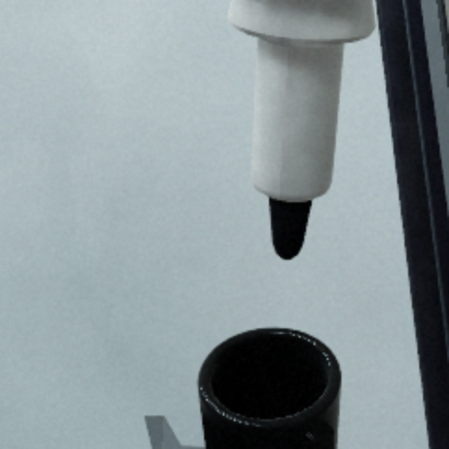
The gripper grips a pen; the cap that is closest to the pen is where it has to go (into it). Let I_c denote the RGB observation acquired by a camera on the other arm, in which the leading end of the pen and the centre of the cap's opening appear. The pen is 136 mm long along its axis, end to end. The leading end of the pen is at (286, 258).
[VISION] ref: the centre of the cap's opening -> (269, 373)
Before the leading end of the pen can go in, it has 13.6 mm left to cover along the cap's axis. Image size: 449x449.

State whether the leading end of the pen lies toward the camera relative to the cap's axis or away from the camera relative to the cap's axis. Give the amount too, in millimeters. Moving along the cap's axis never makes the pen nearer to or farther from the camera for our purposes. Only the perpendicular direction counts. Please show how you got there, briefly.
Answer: Leading end at (286, 258), cap at (269, 373)
Gap along the axis ≈ 13.6 mm
Pushed straight in, it lands at (287, 368)
Its miss has a component of 3.5 px away from the camera
Scale that way ≈ 7.02 px/mm
Offset = 3.5 / 7.02 = 0.5 mm
Answer: 0.5 mm away
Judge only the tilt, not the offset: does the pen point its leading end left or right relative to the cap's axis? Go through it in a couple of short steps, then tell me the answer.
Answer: Leading end at (286, 258)
20 mm back along its center line: (300, 53)
If it were straight, that would be at (284, 65)
The difference has a component of 16.1 px right
At about 11.7 px/mm, that's 16.1 / 11.7 = 1.4 mm
Its back end leans asin(1.4 / 20) = 4° that way, so its leading end points left
Answer: Left
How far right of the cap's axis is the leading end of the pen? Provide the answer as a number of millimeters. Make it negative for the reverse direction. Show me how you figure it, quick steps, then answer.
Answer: Leading end at (286, 258), cap at (269, 373)
Gap along the axis ≈ 13.6 mm
Pushed straight in, it lands at (287, 368)
Its miss has a component of 18.0 px right
Scale that way ≈ 10.04 px/mm
Offset = 18.0 / 10.04 = 1.8 mm
Answer: 1.8
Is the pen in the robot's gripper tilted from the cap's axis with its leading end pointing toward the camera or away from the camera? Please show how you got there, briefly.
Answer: Leading end at (286, 258)
20 mm back along its center line: (300, 53)
If it were straight, that would be at (284, 65)
The difference has a component of 14.6 px away from the camera
At about 4.91 px/mm, that's 14.6 / 4.91 = 3.0 mm
Its back end leans asin(3.0 / 20) = 9° that way, so its leading end points toward the camera
Answer: Toward
